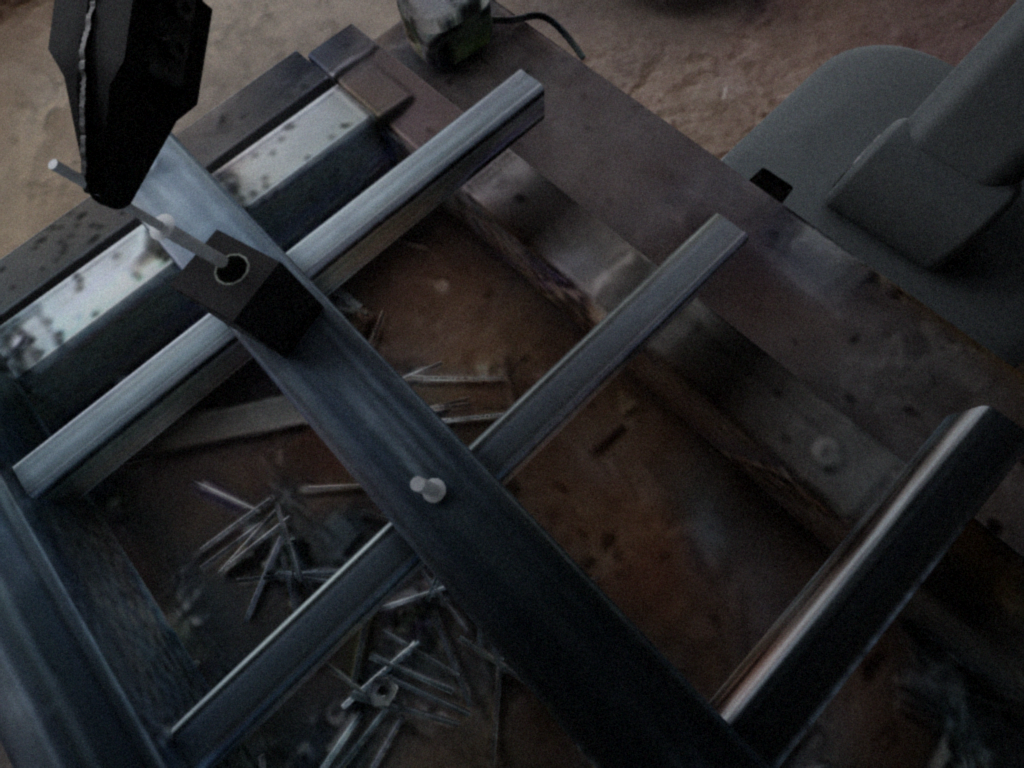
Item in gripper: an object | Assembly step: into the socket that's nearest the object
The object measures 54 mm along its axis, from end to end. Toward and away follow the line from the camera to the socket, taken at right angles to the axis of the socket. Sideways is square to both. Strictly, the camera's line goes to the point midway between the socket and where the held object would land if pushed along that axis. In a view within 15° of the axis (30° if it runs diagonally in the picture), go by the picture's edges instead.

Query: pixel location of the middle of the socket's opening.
(231, 269)

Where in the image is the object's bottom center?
(222, 261)

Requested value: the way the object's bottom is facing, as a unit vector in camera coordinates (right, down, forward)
[0.17, 0.19, 0.97]

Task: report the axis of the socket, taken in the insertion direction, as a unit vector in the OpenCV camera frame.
[0.06, 0.31, 0.95]

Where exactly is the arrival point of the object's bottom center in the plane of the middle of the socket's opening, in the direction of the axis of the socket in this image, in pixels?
(224, 263)

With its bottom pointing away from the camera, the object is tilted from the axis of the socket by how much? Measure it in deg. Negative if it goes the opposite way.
-1

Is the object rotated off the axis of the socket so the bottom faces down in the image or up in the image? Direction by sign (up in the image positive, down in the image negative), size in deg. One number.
+9

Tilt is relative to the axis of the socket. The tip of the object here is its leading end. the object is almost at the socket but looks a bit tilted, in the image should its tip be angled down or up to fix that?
its tip should be angled down.

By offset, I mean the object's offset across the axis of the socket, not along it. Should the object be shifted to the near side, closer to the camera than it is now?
Yes

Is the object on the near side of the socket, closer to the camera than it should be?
No
